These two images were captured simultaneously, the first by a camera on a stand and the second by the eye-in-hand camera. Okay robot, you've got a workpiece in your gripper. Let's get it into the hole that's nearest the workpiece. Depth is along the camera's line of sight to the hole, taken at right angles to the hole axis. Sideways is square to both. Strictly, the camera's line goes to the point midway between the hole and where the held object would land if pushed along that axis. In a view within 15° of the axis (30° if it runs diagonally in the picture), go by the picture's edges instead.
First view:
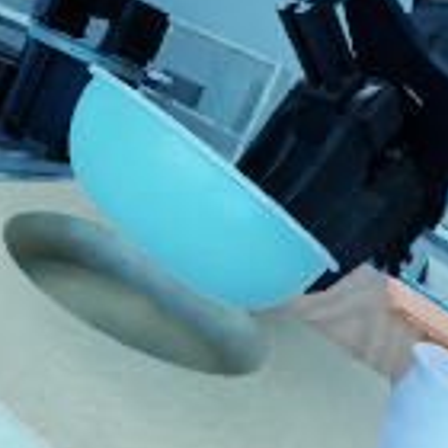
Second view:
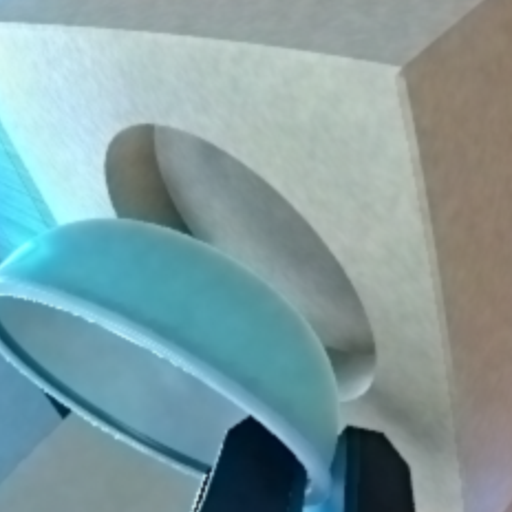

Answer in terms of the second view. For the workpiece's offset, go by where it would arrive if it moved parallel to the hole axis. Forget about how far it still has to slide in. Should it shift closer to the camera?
No

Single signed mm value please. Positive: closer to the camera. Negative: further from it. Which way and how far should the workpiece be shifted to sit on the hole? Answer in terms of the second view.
-3.5

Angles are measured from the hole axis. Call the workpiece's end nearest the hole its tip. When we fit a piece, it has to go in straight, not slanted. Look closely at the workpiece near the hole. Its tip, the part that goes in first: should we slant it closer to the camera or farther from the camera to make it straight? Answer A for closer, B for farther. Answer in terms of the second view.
A

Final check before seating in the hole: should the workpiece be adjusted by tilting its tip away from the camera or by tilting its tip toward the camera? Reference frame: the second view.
It should be adjusted by tilting its tip 2° toward the camera.
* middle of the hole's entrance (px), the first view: (140, 283)
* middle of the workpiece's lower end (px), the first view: (152, 244)
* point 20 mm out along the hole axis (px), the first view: (179, 207)
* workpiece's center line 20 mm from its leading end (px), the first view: (207, 176)
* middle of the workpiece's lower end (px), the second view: (203, 296)
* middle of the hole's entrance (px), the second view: (229, 273)
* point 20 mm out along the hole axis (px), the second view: (157, 343)
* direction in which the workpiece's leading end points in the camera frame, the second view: [0.44, -0.84, 0.33]
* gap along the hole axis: 8.6 mm
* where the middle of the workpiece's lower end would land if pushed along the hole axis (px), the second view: (234, 267)
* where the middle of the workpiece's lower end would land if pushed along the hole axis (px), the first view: (136, 276)
